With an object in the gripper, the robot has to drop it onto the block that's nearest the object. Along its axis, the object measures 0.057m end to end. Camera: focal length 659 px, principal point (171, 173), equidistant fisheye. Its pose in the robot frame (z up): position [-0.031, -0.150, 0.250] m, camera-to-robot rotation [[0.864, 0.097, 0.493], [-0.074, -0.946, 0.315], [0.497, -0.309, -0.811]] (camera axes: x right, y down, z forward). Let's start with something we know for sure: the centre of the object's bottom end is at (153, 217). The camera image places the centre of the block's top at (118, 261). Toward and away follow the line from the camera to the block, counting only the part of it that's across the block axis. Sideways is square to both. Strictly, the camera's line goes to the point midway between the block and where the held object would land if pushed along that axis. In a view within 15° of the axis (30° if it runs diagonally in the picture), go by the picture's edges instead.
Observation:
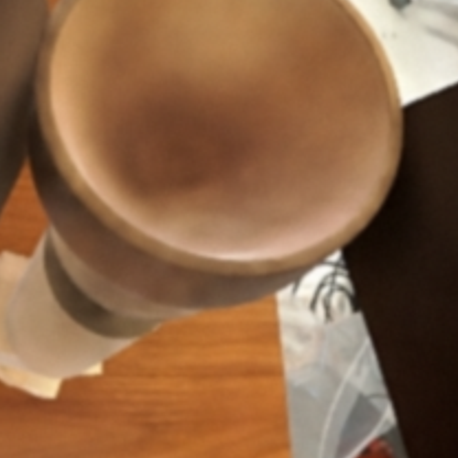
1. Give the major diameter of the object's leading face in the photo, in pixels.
208 px
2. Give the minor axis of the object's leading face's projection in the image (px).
196 px
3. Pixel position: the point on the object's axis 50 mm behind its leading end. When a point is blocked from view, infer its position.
(216, 110)
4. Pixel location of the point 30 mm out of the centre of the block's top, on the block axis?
(197, 224)
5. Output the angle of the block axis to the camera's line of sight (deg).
28°
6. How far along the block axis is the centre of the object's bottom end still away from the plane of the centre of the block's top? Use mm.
7.4 mm
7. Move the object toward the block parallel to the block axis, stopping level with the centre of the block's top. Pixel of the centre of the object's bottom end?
(136, 226)
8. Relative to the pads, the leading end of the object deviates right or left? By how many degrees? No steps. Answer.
0°
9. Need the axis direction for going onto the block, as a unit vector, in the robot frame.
[0.00, 0.00, -1.00]
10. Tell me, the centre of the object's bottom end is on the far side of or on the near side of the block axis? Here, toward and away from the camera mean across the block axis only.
Far side
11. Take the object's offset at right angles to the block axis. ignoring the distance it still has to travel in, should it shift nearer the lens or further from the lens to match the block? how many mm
nearer the lens, 7.5 mm
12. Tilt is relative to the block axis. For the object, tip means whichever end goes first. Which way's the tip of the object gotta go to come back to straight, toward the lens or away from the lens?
Toward
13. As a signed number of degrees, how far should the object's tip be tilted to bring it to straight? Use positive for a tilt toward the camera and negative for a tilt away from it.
+17°
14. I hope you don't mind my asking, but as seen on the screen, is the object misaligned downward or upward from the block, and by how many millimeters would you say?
Upward, 4.7 mm
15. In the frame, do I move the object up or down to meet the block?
down
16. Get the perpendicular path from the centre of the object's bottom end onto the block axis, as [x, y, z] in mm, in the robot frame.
[-4.7, -7.5, 0.0]
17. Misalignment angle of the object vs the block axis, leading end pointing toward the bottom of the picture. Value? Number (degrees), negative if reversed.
9
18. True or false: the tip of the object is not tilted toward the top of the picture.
True
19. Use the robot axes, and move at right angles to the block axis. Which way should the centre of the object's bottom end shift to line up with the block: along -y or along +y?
-y
